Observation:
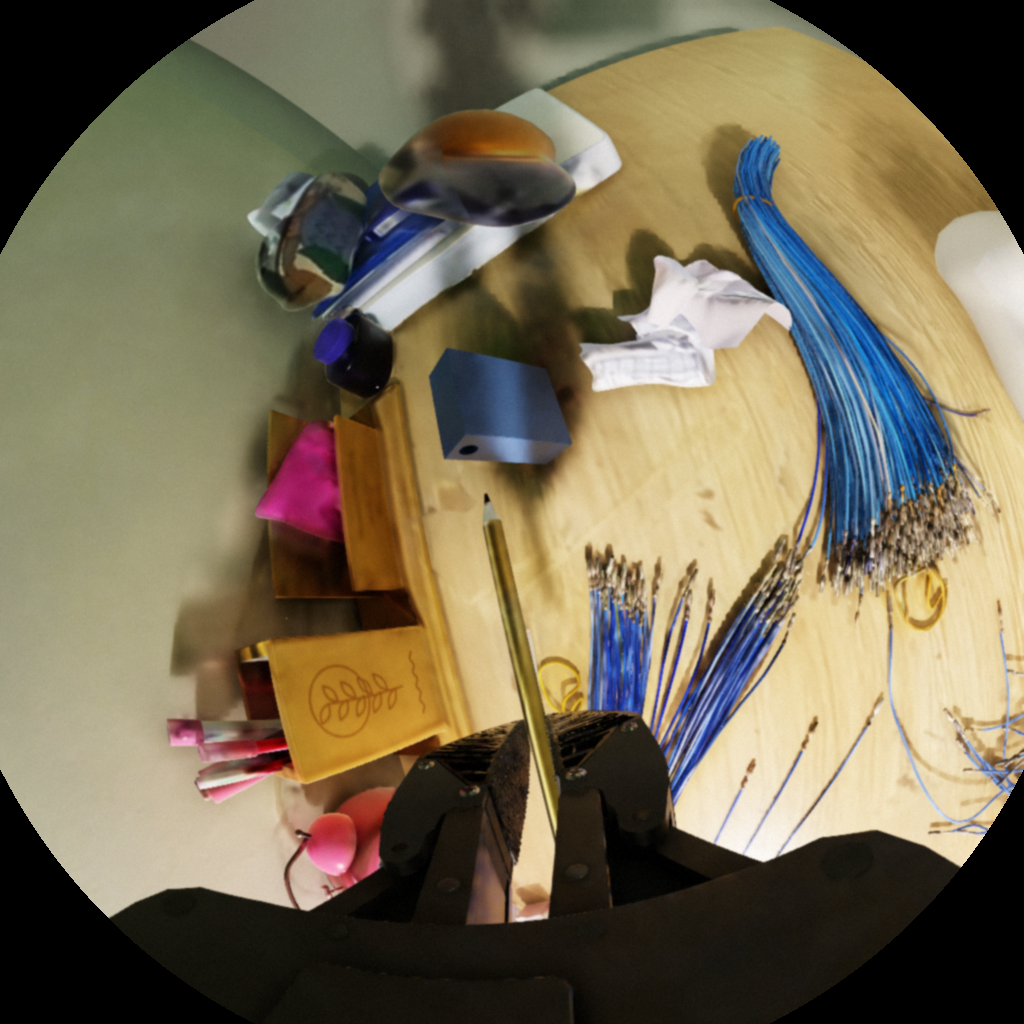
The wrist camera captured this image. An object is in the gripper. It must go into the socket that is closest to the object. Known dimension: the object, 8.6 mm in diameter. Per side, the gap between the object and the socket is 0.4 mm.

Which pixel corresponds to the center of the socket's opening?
(468, 450)
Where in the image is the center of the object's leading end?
(485, 493)
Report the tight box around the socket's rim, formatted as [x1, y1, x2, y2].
[459, 445, 478, 454]
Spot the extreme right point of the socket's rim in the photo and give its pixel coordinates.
(478, 447)
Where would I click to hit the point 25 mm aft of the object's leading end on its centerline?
(496, 546)
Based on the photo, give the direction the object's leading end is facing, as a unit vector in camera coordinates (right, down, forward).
[-0.21, -0.91, 0.36]
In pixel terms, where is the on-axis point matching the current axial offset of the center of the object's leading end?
(479, 499)
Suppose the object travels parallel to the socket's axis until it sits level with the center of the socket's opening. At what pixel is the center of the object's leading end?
(473, 442)
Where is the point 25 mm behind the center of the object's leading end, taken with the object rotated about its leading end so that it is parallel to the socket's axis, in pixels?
(498, 547)
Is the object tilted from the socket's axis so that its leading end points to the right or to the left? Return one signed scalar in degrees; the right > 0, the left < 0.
1.4
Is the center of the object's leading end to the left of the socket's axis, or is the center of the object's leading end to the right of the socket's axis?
right
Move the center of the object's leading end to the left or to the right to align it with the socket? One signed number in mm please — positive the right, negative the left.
-3.2
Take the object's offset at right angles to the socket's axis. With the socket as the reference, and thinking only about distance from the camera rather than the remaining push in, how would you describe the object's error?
Closer to the camera than the target
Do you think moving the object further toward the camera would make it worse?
Yes
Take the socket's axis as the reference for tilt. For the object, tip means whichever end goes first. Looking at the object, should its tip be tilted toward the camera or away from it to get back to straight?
toward
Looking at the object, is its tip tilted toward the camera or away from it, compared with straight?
away
